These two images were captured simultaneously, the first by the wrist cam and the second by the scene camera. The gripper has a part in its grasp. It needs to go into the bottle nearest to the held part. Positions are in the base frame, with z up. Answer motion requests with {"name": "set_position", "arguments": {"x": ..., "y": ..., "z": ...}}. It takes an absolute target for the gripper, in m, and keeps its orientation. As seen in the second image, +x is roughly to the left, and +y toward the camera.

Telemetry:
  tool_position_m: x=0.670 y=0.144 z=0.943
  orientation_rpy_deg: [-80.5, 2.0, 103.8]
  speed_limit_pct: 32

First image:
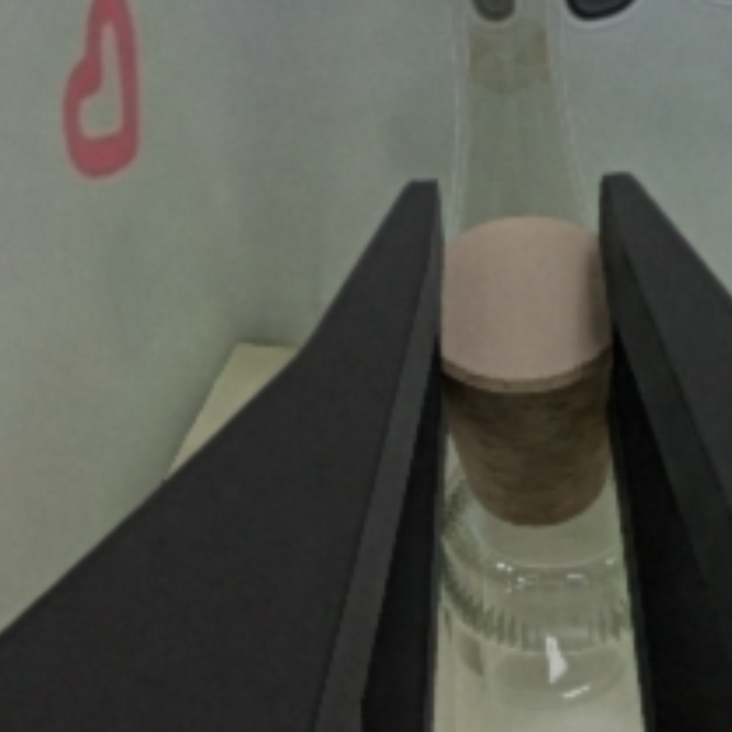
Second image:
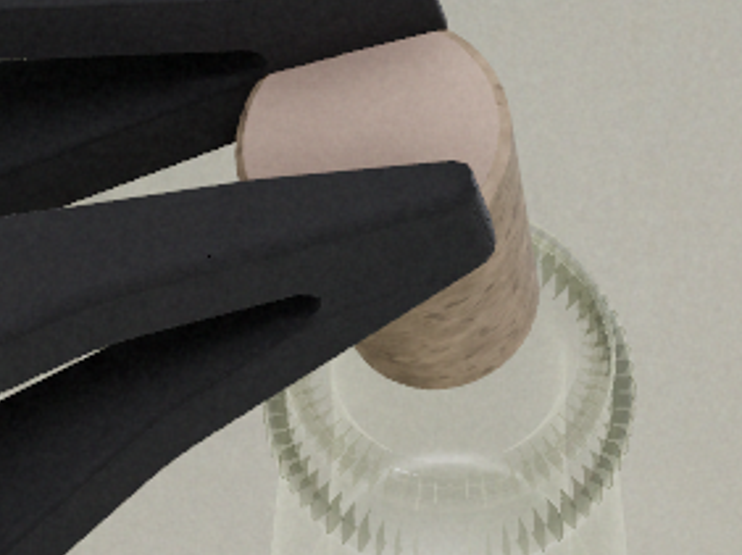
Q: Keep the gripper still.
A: {"name": "set_position", "arguments": {"x": 0.670, "y": 0.144, "z": 0.943}}

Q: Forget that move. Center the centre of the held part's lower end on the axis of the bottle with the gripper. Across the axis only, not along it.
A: {"name": "set_position", "arguments": {"x": 0.669, "y": 0.146, "z": 0.943}}
